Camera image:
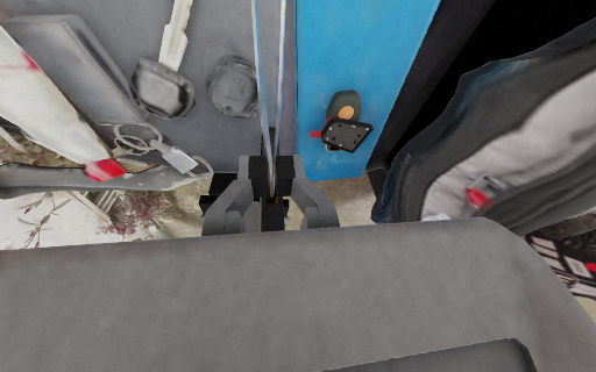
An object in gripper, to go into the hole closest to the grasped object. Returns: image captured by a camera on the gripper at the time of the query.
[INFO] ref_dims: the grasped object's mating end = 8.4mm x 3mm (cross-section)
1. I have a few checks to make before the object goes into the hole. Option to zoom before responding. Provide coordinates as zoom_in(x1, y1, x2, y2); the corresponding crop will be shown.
zoom_in(200, 130, 320, 250)
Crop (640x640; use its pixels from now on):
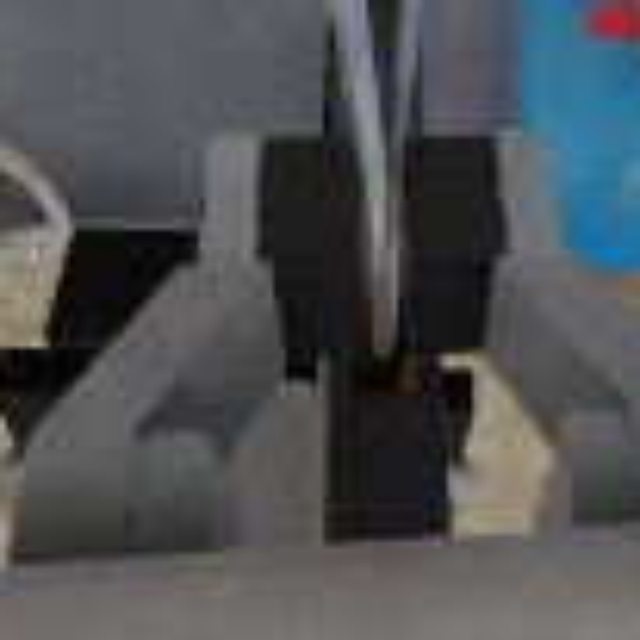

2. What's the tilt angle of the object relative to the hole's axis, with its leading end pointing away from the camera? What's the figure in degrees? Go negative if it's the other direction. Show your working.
Leading end at (386, 340)
50 mm back along its center line: (380, 66)
If it were straight, that would be at (434, 44)
The difference has a component of 28.9 px nearer to the camera
At about 6.99 px/mm, that's 28.9 / 6.99 = 4.1 mm
Its rear end leans asin(4.1 / 50) = 5° that way, so its leading end points further from the camera
Answer: +5

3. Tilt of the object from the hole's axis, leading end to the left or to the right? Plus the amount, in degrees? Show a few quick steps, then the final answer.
Leading end at (386, 340)
50 mm back along its center line: (380, 66)
If it were straight, that would be at (434, 44)
The difference has a component of 49.6 px to the left
At about 10.85 px/mm, that's 49.6 / 10.85 = 4.6 mm
Its rear end leans asin(4.6 / 50) = 5° that way, so its leading end points to the right
Answer: right, 5 degrees

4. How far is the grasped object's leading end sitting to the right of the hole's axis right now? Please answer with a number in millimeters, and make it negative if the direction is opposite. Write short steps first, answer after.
Leading end at (386, 340), hole at (384, 346)
Gap along the axis ≈ 1.7 mm
Pushed straight in, it lands at (385, 347)
Its miss has a component of 1.1 px to the right
Scale that way ≈ 7.48 px/mm
Offset = 1.1 / 7.48 = 0.1 mm
Answer: +0.1

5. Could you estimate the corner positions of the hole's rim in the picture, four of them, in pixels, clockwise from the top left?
(352, 303), (414, 305), (418, 391), (352, 390)

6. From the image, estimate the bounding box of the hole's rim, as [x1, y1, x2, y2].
[352, 303, 418, 391]

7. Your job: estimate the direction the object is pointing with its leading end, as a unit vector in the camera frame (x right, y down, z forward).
[-0.10, 0.54, 0.84]

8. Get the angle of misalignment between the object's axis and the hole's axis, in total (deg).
7 degrees
